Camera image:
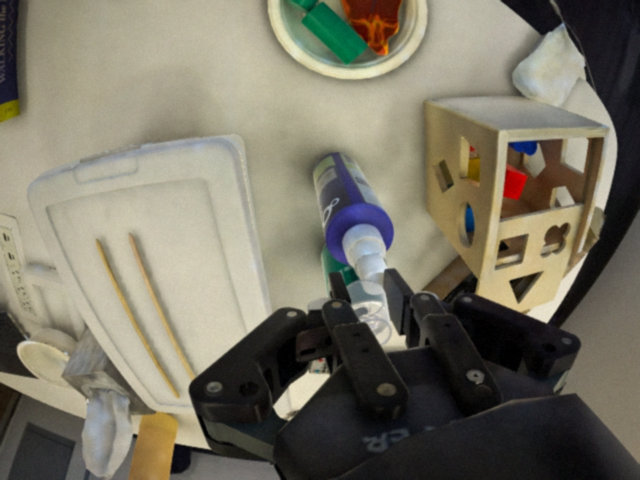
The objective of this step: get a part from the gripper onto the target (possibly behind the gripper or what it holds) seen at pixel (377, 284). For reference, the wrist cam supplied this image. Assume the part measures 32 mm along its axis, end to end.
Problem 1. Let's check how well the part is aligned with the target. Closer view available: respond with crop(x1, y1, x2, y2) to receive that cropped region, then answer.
crop(300, 240, 430, 370)
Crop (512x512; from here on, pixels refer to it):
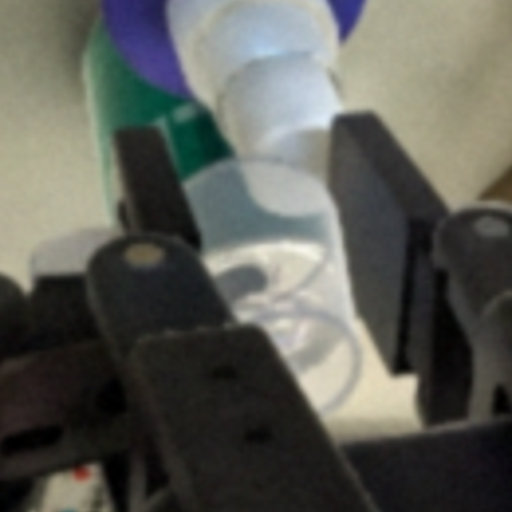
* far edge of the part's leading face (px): (270, 303)
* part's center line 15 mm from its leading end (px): (264, 295)
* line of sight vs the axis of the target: 43°
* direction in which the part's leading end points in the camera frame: [-0.03, -0.37, 0.93]
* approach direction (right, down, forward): [-0.09, -0.53, 0.84]
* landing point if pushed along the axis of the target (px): (233, 185)
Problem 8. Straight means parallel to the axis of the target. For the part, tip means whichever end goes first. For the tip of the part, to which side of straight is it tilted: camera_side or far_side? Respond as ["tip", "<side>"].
["tip", "far_side"]
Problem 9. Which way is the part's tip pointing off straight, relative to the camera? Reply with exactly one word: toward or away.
away
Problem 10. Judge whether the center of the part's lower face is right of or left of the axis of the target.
left
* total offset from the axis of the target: 11 mm
